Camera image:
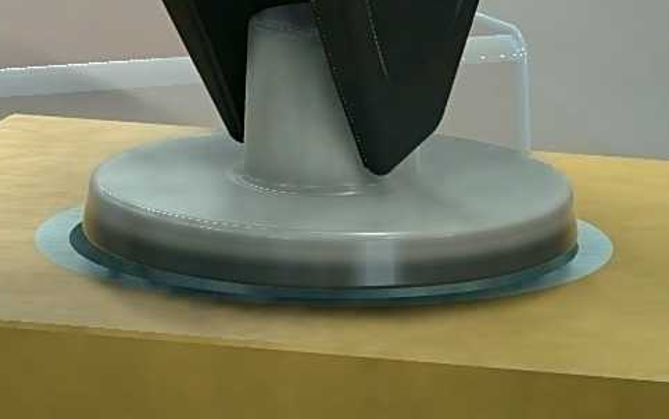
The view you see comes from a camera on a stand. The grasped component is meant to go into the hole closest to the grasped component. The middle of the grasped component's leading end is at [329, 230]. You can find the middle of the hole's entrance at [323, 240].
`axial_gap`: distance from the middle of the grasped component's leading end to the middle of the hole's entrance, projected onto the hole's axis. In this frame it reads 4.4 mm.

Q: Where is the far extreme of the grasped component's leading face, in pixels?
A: [330, 174]
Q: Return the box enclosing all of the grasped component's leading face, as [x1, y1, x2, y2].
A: [82, 174, 577, 290]
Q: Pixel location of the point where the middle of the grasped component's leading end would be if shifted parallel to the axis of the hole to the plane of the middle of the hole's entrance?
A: [329, 264]
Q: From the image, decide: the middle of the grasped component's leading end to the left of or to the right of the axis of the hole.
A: right
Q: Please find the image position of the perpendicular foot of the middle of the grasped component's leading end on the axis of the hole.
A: [324, 206]
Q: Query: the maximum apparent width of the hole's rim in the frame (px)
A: 509 px
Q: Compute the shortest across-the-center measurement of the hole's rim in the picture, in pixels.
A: 110 px
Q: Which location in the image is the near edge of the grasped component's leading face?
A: [328, 290]
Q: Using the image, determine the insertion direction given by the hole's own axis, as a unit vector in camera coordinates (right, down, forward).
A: [-0.01, 0.98, 0.17]
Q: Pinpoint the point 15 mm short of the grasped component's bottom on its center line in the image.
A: [332, 112]
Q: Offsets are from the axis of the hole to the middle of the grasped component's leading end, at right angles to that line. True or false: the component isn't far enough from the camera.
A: True
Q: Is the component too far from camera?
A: No
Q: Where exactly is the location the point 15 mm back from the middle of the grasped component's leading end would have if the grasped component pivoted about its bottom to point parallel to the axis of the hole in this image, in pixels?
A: [332, 111]
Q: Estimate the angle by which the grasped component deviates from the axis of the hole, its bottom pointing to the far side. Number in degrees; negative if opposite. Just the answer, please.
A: 1
